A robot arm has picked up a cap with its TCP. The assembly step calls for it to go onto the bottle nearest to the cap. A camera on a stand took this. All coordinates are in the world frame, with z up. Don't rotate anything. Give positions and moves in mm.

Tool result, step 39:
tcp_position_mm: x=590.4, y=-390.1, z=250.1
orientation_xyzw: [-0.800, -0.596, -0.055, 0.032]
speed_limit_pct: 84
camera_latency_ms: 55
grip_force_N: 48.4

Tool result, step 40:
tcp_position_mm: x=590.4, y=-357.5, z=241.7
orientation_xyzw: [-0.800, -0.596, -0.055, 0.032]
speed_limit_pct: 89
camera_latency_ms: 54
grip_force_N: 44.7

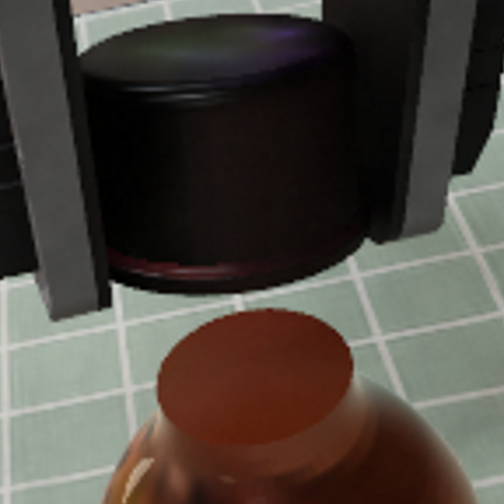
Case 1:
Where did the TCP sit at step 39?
x=590.4, y=-390.1, z=250.1

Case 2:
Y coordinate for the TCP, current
-357.5 mm

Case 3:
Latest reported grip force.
44.7 N
